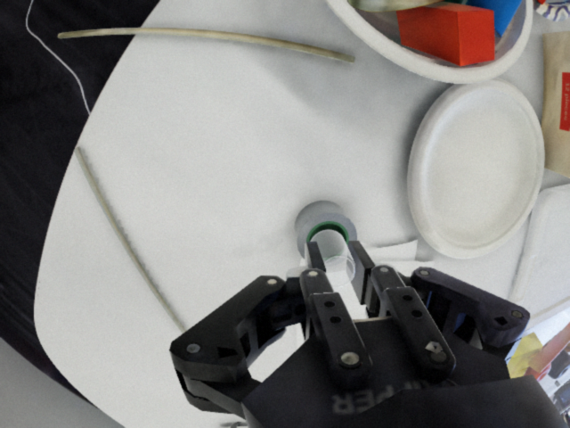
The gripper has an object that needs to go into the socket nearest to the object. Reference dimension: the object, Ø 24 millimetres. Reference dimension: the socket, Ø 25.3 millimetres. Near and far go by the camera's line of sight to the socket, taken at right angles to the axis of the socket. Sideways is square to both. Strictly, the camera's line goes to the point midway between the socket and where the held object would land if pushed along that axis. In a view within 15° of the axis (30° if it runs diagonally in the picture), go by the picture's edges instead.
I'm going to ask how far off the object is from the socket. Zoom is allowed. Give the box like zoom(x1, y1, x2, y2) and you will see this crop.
zoom(280, 210, 380, 310)
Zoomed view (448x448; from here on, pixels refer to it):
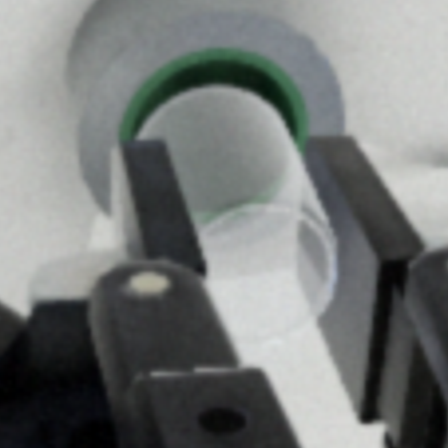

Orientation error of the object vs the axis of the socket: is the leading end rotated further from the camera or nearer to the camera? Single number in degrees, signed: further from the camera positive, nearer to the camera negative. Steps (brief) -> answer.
Leading end at (212, 164)
30 mm back along its center line: (251, 260)
If it were straight, that would be at (255, 277)
The difference has a component of 16.2 px nearer to the camera
At about 6.59 px/mm, that's 16.2 / 6.59 = 2.5 mm
Its back end leans asin(2.5 / 30) = 5° that way, so its leading end points further from the camera
Final answer: 5
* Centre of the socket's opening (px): (214, 138)
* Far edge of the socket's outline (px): (241, 205)
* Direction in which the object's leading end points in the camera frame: [-0.03, -0.29, 0.96]
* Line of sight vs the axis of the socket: 29°
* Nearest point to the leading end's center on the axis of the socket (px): (223, 161)
